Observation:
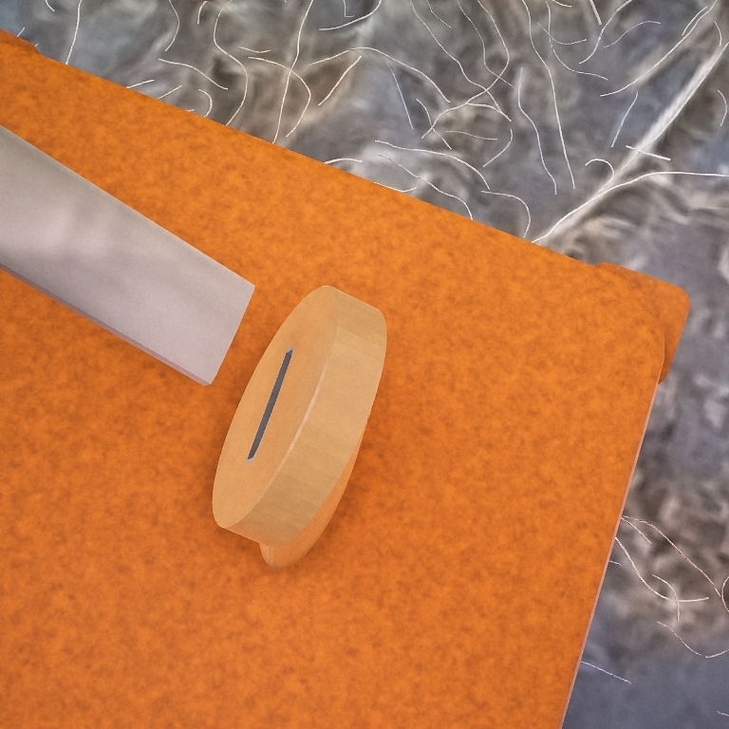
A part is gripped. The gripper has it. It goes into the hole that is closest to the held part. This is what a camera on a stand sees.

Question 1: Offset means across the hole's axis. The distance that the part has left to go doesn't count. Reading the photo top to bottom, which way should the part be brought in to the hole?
Toward the bottom

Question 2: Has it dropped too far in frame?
No

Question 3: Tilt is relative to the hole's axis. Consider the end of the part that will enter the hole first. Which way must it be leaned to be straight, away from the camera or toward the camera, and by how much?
Toward the camera, 7°

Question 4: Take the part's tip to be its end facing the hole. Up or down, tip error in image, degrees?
Down 6°

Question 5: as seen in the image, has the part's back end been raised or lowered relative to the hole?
it's been raised.

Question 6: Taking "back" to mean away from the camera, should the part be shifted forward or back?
forward
